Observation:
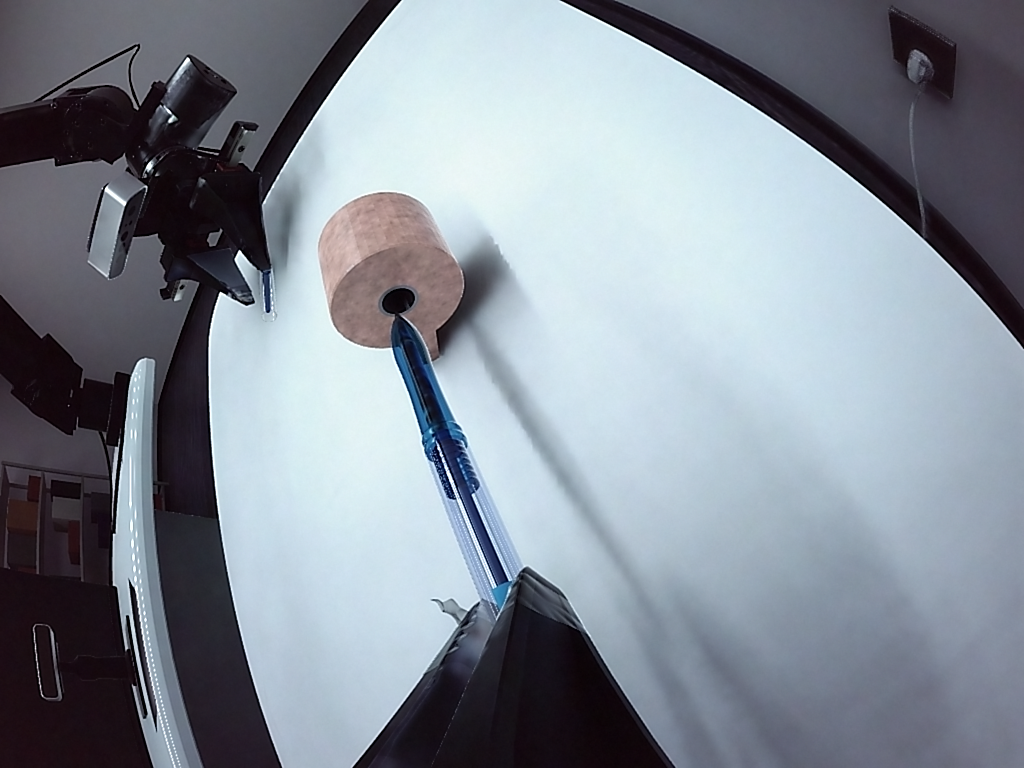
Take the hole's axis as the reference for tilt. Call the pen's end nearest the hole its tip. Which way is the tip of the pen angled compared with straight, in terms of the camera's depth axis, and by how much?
Away from the camera, 9°

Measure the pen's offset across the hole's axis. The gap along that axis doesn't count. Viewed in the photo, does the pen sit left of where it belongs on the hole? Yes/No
Yes

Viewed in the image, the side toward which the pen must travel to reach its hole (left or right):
Right

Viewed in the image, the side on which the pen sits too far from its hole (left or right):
Left

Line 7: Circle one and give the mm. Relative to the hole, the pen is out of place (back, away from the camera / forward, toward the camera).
Back, away from the camera, 2.0 mm

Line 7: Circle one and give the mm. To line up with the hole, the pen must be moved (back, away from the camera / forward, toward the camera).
Forward, toward the camera, 2.0 mm
